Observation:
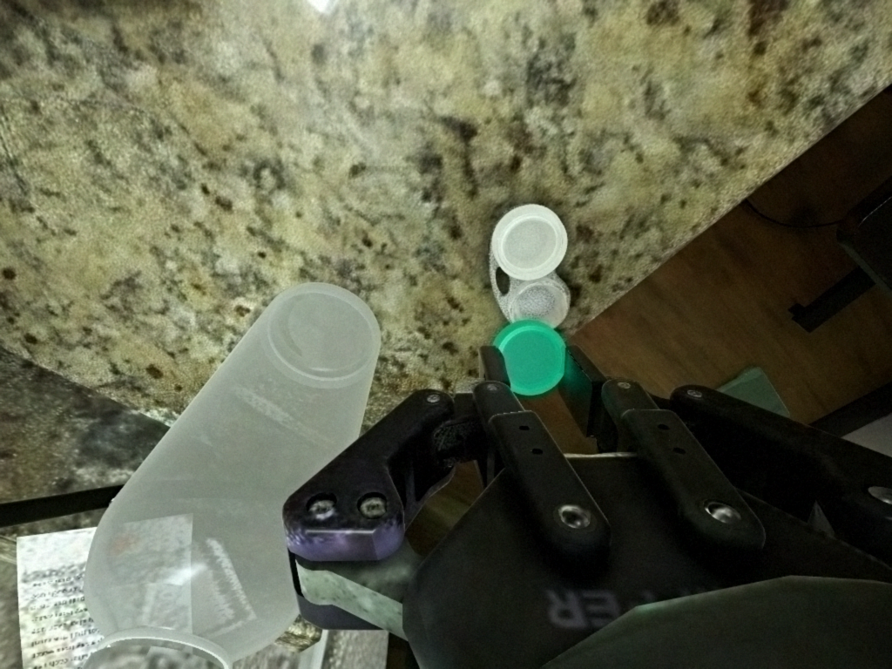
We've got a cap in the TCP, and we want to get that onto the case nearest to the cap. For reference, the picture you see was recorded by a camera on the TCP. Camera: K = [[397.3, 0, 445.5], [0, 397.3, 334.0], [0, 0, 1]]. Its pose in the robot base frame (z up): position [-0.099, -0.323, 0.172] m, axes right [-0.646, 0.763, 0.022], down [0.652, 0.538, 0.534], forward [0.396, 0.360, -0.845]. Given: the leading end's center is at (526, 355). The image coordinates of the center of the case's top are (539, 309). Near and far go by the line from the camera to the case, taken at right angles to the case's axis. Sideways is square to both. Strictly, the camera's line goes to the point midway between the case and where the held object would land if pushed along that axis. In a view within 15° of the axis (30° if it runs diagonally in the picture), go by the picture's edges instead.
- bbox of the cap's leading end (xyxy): [490, 319, 563, 391]
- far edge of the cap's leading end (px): (542, 387)
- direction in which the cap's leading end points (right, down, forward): [-0.01, -0.14, 0.99]
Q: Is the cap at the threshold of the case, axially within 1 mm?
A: no
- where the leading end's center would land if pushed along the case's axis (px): (517, 326)
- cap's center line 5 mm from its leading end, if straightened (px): (529, 362)
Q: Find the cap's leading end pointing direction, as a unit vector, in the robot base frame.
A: [0.30, 0.27, -0.91]
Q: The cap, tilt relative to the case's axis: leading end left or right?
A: left
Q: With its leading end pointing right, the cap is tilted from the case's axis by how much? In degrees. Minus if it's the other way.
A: -8.9
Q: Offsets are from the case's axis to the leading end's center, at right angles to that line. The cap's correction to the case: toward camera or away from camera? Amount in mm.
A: Toward camera, 4.3 mm.
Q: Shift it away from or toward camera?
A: Toward
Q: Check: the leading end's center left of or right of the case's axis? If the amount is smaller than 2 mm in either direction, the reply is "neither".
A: left
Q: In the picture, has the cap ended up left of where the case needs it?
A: Yes
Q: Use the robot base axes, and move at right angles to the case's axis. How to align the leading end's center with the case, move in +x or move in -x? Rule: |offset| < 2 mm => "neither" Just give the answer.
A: -x
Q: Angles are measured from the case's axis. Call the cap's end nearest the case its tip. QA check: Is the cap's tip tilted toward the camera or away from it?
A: The tip is tilted 22.4° away from the camera.
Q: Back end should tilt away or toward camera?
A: away
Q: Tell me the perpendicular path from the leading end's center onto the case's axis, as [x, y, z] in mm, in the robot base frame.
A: [-13.2, 1.5, 0.0]
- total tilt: 24.0 degrees
